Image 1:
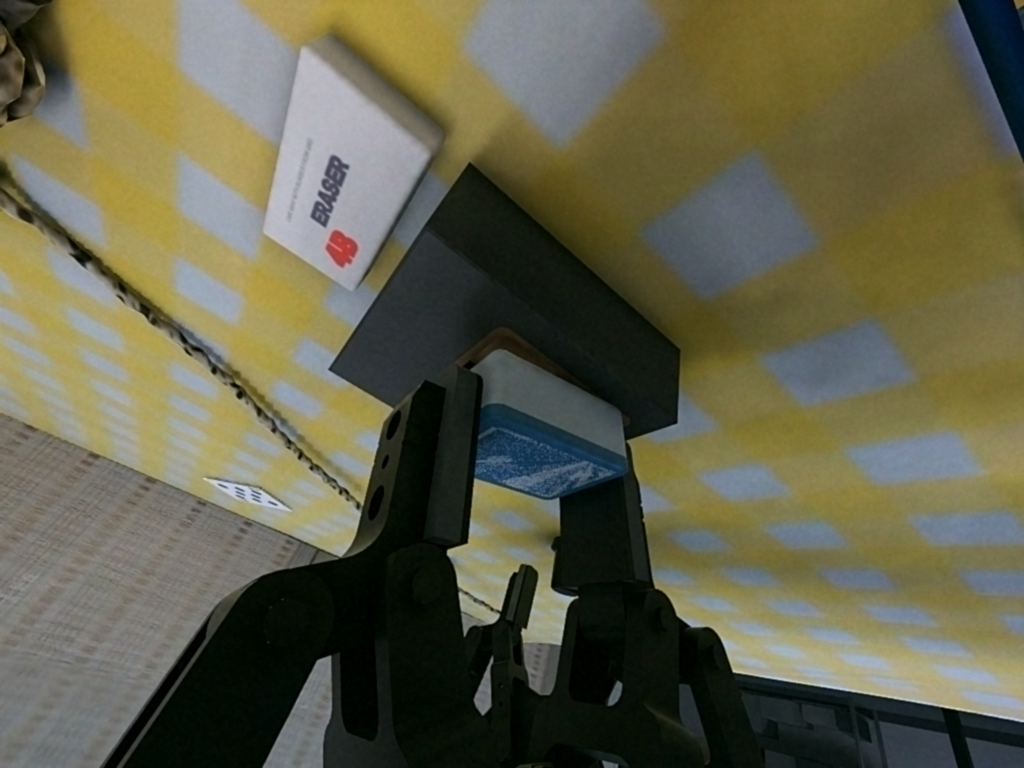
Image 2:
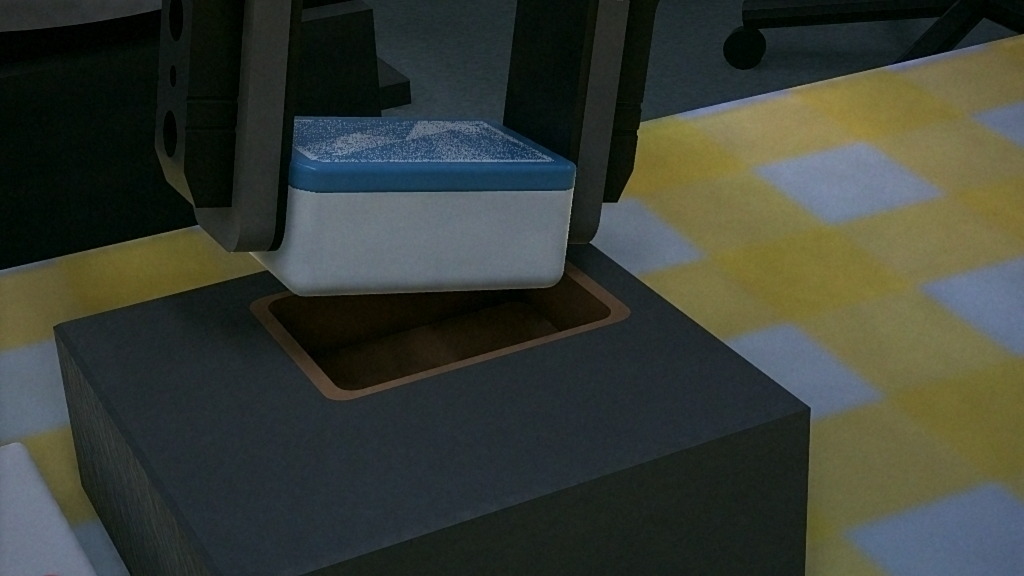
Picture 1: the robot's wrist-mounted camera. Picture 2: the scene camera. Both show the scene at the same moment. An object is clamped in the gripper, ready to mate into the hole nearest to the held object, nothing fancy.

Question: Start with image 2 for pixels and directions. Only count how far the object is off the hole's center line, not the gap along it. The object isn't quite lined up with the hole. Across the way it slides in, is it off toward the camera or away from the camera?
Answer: away
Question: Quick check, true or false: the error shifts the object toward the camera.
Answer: False
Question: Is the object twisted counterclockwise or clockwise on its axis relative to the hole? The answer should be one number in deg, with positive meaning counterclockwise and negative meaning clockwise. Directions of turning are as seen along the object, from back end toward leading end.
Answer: -1.7
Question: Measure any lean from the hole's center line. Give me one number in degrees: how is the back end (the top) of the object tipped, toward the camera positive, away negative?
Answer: -9.8°
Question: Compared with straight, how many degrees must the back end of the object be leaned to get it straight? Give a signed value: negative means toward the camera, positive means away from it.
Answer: -9.8°
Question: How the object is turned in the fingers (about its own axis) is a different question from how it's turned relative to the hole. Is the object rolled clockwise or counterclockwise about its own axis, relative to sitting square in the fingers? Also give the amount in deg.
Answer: 0.4 degrees clockwise
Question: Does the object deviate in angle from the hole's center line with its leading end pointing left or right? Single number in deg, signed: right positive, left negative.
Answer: -9.6
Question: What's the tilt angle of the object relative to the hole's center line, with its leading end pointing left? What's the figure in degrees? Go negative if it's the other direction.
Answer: 9.6
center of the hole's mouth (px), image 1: (532, 399)
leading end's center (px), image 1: (527, 401)
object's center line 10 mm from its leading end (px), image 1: (526, 435)
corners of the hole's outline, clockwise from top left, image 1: (445, 379), (505, 332), (624, 420), (551, 448)
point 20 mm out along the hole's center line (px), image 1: (514, 458)
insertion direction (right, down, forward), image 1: [0.26, -0.77, 0.59]
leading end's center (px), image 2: (392, 264)
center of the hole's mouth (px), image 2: (437, 308)
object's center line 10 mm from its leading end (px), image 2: (398, 199)
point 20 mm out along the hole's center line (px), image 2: (428, 185)
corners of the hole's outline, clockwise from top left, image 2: (262, 303), (518, 235), (618, 315), (343, 394)
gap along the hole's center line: 6.1 mm
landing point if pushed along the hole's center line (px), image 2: (395, 301)
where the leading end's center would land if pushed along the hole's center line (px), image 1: (532, 384)
